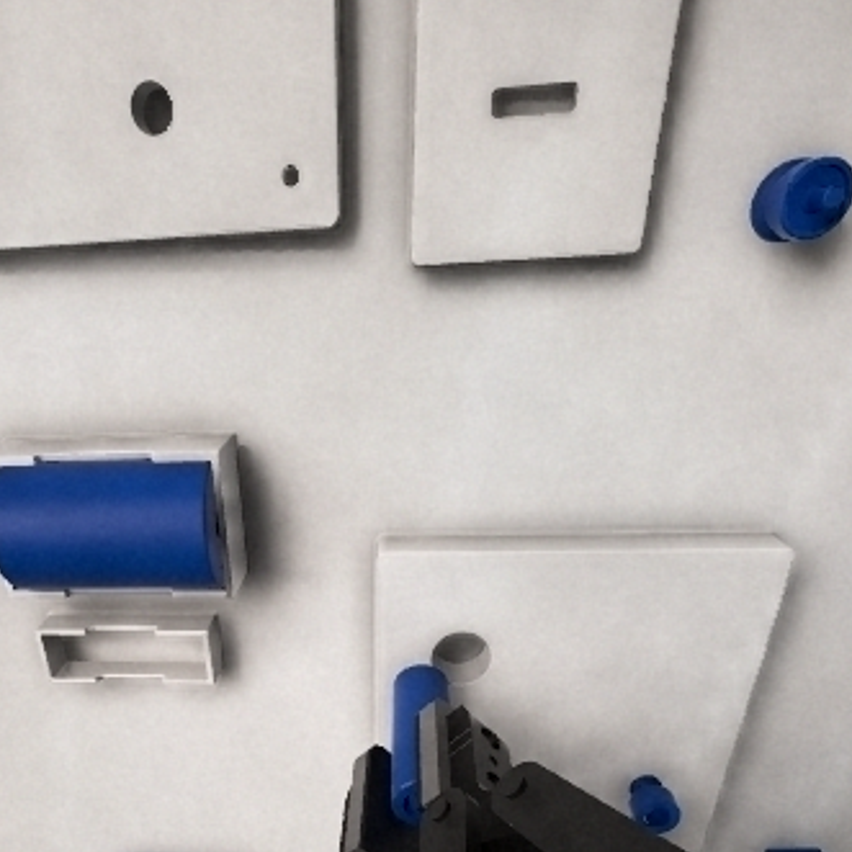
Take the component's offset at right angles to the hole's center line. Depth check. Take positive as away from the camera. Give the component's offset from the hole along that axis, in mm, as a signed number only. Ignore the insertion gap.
+6.5

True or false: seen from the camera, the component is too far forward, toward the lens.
False

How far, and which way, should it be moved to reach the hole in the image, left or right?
11.9 mm right

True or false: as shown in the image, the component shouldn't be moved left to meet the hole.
True
